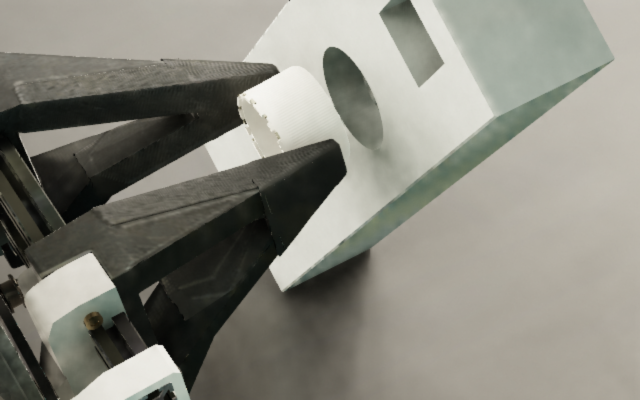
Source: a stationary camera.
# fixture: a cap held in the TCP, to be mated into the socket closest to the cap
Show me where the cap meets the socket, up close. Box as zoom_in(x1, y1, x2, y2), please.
zoom_in(230, 40, 410, 220)
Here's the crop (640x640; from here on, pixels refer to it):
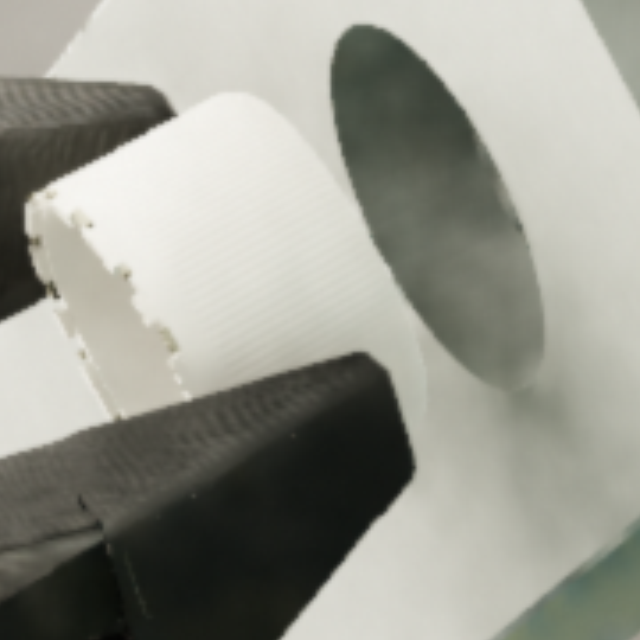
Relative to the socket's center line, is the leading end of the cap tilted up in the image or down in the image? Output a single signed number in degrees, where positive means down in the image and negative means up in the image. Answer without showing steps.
-4.0
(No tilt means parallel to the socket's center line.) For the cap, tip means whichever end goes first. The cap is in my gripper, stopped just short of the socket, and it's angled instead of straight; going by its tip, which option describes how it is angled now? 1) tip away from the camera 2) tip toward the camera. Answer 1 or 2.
2
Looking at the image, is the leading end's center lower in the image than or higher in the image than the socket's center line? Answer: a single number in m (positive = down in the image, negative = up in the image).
-0.0003
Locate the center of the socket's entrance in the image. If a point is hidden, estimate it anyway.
(436,208)
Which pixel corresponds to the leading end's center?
(330,254)
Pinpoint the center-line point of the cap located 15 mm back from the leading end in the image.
(164,348)
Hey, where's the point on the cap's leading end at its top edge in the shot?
(236,85)
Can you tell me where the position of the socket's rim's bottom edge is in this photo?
(522,389)
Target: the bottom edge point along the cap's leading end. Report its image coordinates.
(425,422)
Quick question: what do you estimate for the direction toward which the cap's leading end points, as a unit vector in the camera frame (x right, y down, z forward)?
[0.84, -0.49, 0.22]
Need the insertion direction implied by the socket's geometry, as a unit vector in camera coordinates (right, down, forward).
[0.85, -0.42, 0.32]
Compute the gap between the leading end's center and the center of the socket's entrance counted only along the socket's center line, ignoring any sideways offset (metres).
0.0093 m
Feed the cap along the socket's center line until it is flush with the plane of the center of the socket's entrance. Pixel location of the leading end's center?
(432,205)
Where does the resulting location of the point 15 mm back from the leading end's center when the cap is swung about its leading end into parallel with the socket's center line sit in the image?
(162,334)
